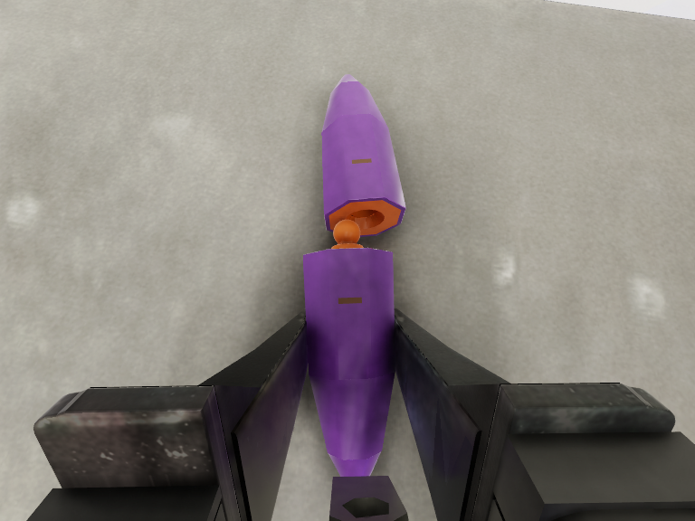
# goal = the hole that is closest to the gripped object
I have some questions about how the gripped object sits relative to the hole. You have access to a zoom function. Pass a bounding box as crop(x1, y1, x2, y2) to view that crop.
crop(280, 160, 430, 310)
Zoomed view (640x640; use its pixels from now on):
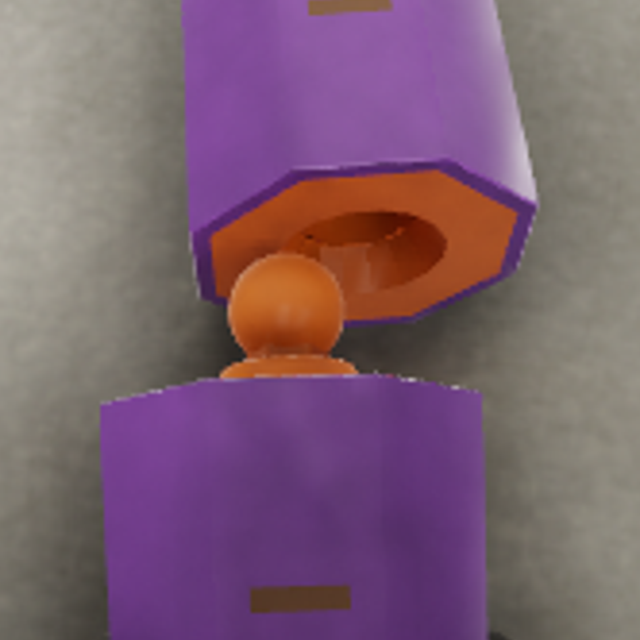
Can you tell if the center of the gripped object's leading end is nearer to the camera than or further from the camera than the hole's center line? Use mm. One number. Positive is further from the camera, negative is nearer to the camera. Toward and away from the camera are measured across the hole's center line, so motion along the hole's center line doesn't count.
-7.8
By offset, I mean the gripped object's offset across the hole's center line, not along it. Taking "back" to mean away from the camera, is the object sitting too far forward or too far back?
too far forward
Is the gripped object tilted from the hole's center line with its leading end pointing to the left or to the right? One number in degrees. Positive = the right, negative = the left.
+4
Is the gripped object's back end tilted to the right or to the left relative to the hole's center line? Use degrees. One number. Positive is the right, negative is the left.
-4
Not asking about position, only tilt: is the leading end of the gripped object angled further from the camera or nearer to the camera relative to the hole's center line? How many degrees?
Nearer, 12°
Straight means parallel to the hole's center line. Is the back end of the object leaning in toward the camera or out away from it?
away
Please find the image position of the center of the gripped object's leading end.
[284, 255]
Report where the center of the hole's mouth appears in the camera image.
[361, 254]
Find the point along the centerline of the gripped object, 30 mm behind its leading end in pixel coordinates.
[295, 571]
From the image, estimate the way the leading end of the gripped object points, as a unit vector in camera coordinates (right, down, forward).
[-0.03, -0.99, 0.15]
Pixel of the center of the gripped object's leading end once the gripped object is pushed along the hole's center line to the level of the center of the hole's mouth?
[281, 225]
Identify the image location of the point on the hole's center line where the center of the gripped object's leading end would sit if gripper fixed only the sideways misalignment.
[364, 282]
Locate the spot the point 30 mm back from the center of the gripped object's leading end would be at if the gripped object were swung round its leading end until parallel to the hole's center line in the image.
[313, 559]
